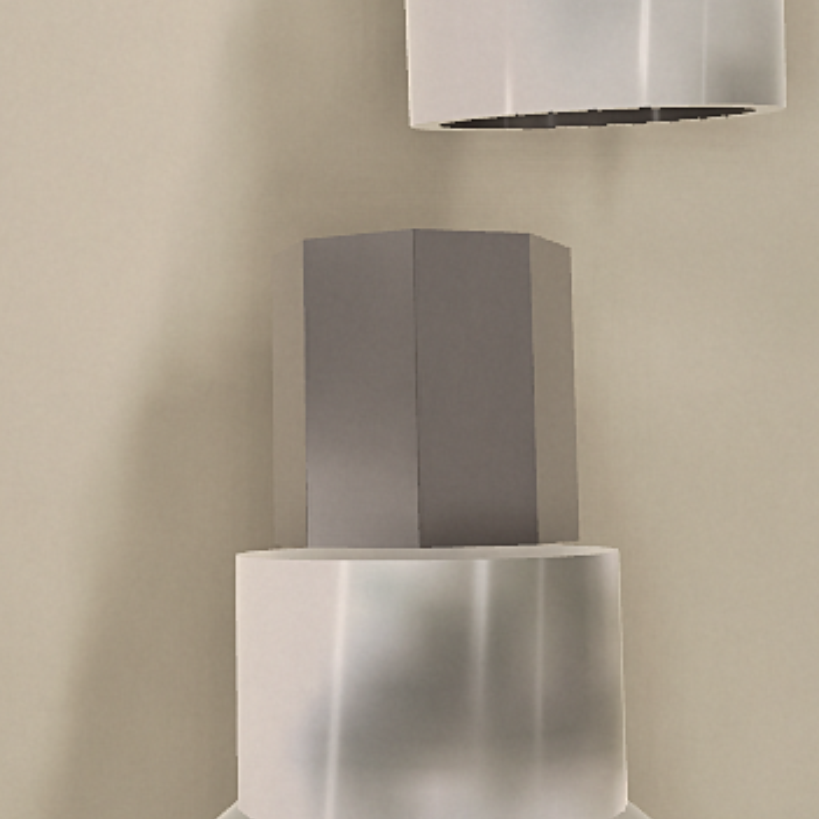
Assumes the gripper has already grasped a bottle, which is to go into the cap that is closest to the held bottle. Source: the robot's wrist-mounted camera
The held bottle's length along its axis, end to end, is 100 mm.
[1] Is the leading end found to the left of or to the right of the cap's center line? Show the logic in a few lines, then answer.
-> Leading end at [419, 252], cap at [594, 118]
Gap along the axis ≈ 8.5 mm
Pushed straight in, it lands at [414, 124]
Its miss has a component of 180.1 px to the left
Scale that way ≈ 15.01 px/mm
Offset = 180.1 / 15.01 = 12.0 mm
Final answer: Left
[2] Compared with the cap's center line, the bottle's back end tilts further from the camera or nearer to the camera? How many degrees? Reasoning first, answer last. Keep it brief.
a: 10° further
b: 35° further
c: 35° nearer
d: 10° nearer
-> If it were straight, the bottle would be seen about 92° from end-on
It's seen about 82° from end-on
Its back end leans 92 - 82 = 10° nearer to the camera, so its leading end points further from the camera
Final answer: d
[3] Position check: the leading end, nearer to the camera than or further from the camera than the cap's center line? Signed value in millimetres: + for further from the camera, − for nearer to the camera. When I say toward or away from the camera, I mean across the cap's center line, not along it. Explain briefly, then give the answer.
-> Leading end at [419, 252], cap at [594, 118]
Gap along the axis ≈ 8.5 mm
Pushed straight in, it lands at [414, 124]
Its miss has a component of 2.4 px nearer to the camera
Scale that way ≈ 0.73 px/mm
Offset = 2.4 / 0.73 = 3.3 mm
Final answer: -3.3
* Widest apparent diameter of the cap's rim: 320 px
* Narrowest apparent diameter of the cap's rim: 15 px
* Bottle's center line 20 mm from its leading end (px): [426, 554]
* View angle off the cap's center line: 87°
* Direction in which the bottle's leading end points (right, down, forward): [-0.02, -0.99, 0.11]
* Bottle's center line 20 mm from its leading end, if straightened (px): [431, 547]
